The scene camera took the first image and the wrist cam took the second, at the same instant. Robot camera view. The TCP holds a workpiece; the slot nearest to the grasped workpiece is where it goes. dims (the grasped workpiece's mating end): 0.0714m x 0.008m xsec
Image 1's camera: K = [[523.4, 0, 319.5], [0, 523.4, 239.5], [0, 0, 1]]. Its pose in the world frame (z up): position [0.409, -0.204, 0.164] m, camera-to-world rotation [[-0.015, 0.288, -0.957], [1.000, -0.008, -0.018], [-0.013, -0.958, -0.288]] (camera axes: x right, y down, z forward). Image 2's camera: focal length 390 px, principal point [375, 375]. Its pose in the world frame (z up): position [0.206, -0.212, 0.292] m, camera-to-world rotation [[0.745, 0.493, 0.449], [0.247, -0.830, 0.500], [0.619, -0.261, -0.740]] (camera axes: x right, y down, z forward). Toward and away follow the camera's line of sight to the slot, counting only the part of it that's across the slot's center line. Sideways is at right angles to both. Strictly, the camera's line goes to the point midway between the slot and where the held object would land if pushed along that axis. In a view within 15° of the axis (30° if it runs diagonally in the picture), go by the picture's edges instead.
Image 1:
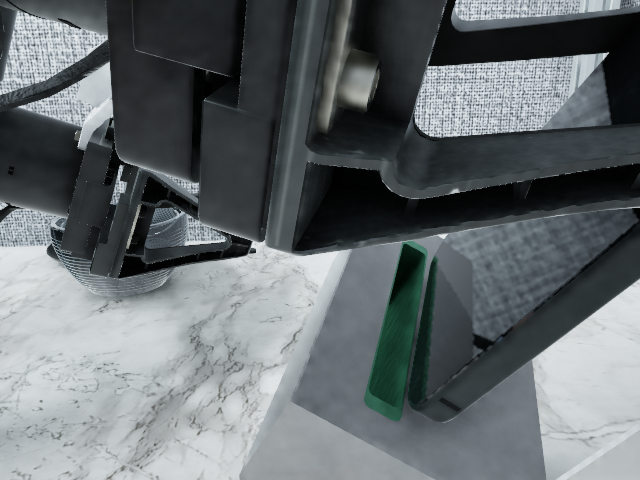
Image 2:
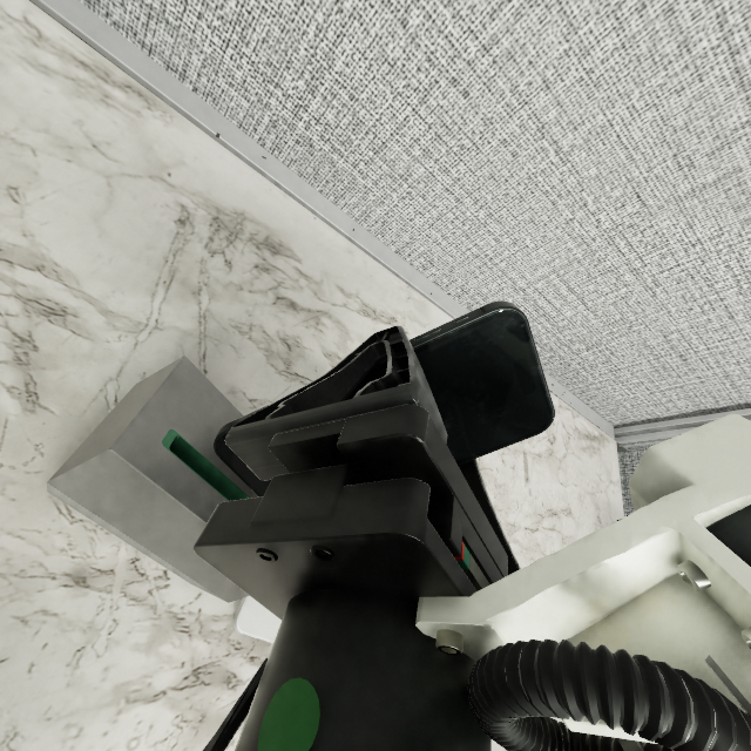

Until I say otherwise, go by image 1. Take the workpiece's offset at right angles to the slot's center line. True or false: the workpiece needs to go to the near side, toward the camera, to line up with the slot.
False

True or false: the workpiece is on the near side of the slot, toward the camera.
True

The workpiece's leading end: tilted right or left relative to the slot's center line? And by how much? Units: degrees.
5° left

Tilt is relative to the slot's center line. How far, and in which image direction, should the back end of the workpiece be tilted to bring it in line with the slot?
5° to the left

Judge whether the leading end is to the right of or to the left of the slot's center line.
right

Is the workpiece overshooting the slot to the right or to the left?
right

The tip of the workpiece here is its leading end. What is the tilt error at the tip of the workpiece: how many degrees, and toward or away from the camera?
2° away from the camera

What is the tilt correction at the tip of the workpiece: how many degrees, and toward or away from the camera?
2° toward the camera
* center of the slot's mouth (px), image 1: [402, 310]
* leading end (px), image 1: [429, 328]
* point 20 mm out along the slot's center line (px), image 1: [438, 264]
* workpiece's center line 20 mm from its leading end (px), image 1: [473, 286]
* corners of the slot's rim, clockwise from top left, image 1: [403, 242], [426, 254], [400, 410], [367, 392]
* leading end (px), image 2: [251, 485]
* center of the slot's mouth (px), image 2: [229, 490]
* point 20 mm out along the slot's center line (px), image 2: [263, 475]
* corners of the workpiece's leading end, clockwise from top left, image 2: [215, 440], [286, 512], [284, 524], [210, 451]
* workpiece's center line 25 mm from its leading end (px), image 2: [294, 466]
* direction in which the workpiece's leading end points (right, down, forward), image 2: [-0.90, 0.41, 0.18]
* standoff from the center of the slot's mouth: 4.6 mm
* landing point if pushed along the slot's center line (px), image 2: [244, 488]
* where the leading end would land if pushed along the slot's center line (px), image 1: [420, 338]

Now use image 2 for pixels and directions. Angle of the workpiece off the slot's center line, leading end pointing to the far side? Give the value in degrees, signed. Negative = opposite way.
-5
